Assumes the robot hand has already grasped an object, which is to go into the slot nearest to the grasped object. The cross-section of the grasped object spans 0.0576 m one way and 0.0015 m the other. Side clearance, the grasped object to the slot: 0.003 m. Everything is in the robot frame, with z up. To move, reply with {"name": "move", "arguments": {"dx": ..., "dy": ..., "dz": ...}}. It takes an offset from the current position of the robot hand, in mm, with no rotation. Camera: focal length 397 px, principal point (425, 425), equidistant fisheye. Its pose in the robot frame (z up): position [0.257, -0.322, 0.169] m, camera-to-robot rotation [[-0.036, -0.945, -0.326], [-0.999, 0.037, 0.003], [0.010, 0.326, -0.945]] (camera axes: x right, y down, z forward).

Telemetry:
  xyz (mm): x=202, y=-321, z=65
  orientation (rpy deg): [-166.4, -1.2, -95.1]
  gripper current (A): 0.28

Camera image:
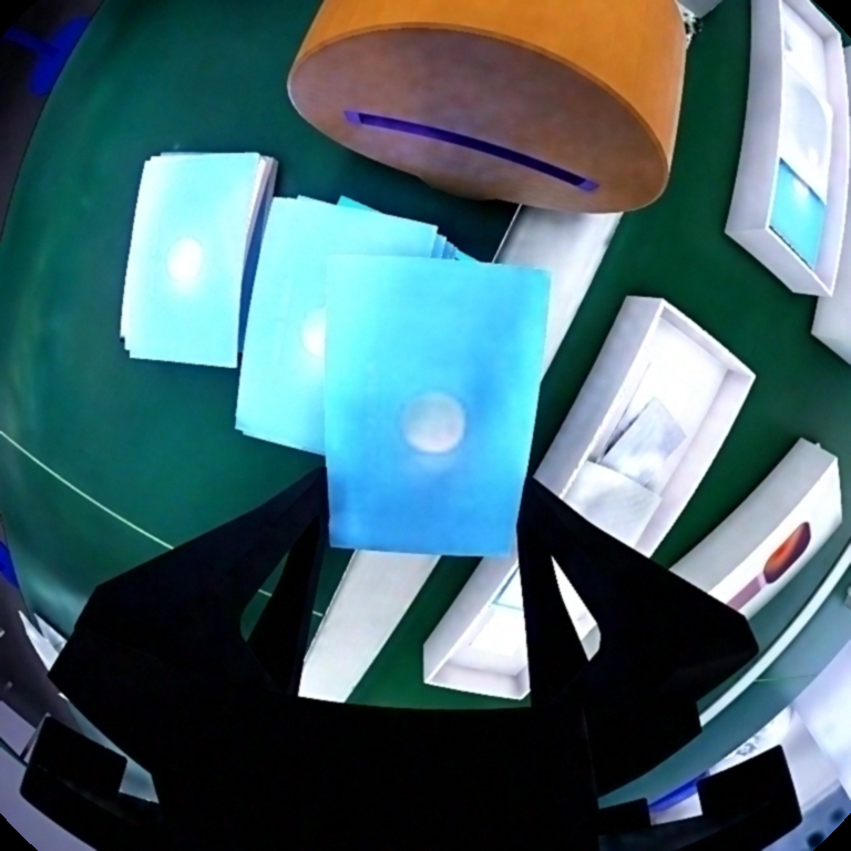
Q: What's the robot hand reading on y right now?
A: -321
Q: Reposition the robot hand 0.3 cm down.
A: {"name": "move", "arguments": {"dx": 0, "dy": 0, "dz": -3}}
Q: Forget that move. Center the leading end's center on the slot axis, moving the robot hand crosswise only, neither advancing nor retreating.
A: {"name": "move", "arguments": {"dx": 0, "dy": 0, "dz": -5}}
